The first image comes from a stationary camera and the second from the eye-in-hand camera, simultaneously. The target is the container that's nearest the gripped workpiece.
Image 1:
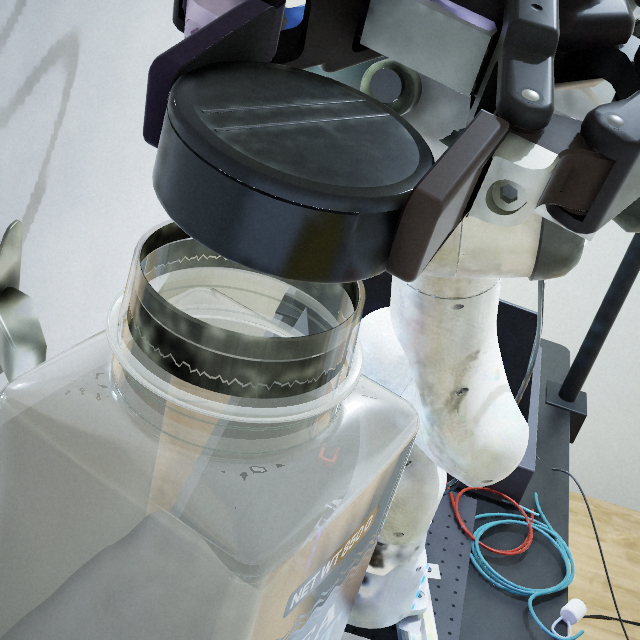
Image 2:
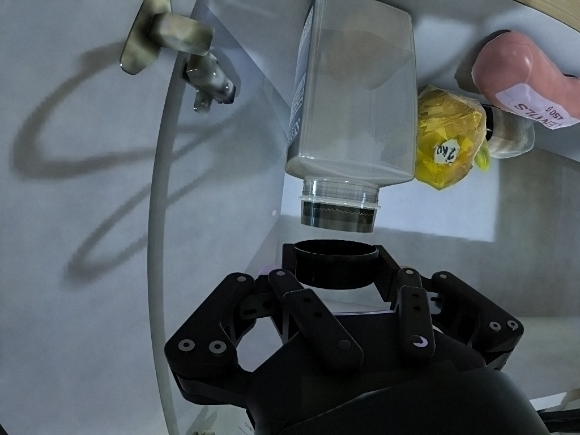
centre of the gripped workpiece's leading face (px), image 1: (281, 204)
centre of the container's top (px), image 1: (251, 271)
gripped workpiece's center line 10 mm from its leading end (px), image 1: (294, 163)
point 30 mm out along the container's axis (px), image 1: (281, 138)
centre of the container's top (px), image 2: (336, 227)
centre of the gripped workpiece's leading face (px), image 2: (335, 246)
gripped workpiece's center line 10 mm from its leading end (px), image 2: (334, 261)
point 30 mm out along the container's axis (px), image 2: (330, 270)
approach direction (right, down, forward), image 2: [0.11, -0.99, -0.06]
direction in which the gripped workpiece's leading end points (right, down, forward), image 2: [0.03, -1.00, -0.08]
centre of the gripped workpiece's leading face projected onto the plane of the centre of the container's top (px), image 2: (337, 228)
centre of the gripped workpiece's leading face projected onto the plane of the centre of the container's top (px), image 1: (271, 250)

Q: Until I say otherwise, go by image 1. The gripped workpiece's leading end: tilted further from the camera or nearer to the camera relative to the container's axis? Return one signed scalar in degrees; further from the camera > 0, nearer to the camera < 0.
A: 3

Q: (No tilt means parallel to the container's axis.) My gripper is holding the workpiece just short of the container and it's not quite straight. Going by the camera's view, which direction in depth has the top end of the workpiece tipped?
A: Toward the camera

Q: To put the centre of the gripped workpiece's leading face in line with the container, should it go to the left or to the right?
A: left

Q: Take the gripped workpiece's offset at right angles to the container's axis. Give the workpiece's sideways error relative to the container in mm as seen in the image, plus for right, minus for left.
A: +3 mm

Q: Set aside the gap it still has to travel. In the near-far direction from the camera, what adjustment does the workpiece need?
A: Move it nearer the camera.
